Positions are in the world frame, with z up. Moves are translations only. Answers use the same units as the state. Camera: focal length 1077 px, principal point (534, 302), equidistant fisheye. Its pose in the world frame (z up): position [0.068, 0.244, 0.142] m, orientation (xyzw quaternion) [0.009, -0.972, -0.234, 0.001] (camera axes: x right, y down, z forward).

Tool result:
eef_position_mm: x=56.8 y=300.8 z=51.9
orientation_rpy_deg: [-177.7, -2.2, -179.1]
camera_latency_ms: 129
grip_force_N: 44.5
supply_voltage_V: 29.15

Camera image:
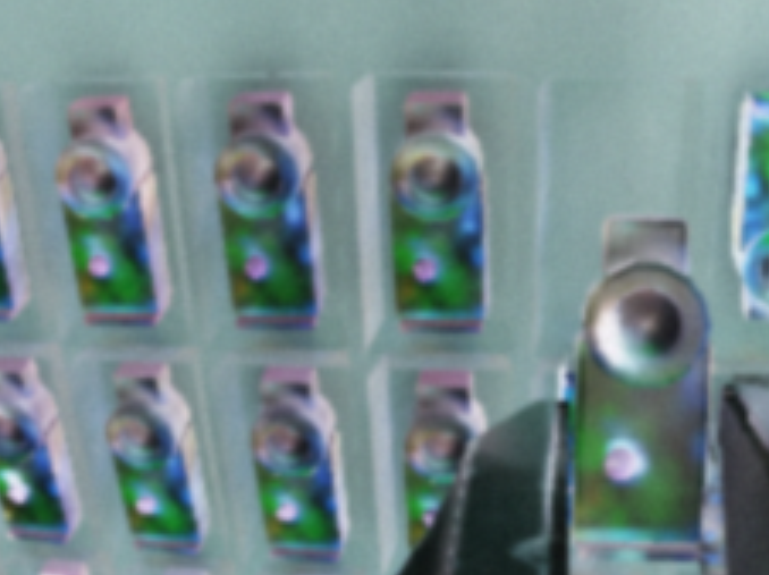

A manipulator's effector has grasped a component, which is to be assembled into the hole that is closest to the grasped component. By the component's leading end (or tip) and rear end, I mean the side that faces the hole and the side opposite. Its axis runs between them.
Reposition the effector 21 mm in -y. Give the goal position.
x=56.8 y=279.8 z=51.9
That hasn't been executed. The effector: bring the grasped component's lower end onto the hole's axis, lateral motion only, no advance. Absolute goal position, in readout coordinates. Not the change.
x=56.6 y=300.9 z=51.9
